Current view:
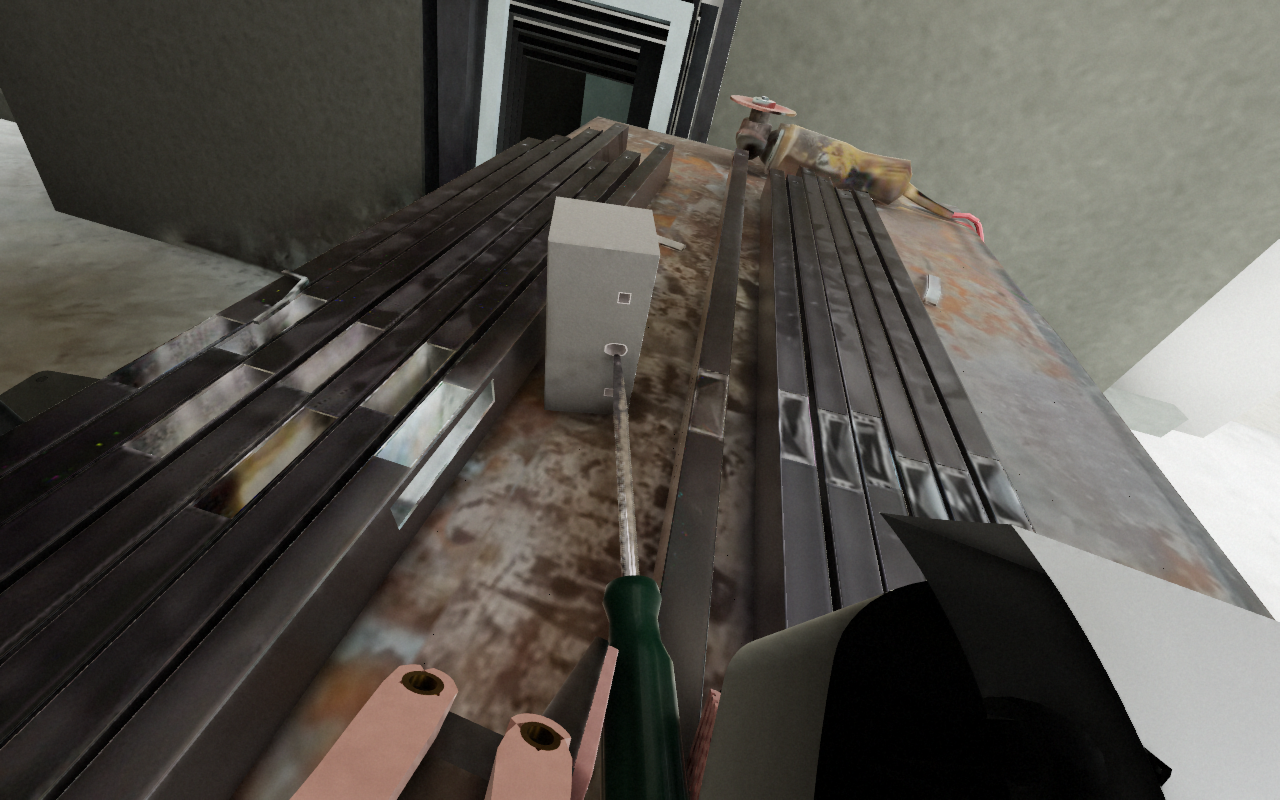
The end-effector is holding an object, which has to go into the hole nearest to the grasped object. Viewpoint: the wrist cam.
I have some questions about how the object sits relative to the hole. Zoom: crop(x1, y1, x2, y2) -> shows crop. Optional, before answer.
crop(560, 310, 660, 410)
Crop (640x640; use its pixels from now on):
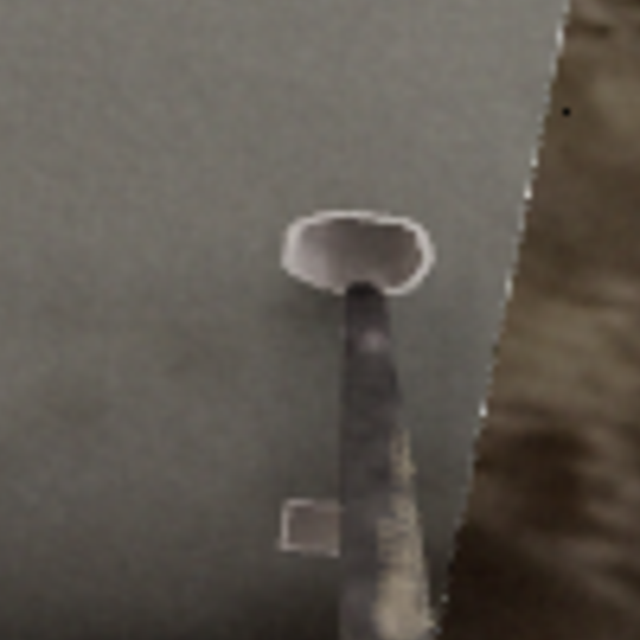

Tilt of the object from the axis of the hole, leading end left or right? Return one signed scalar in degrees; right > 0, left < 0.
-1

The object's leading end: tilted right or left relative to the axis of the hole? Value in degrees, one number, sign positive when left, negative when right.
1

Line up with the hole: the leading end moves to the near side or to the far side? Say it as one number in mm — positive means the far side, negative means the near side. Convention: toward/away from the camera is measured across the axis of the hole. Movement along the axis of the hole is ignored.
-3.0
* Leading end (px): (365, 287)
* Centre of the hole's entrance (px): (359, 253)
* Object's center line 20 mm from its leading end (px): (375, 441)
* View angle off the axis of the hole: 38°
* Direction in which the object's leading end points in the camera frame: [-0.07, -0.67, 0.74]
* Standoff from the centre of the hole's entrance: 0.7 mm
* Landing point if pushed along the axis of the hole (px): (365, 281)
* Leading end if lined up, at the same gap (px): (360, 259)
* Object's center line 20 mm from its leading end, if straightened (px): (371, 448)
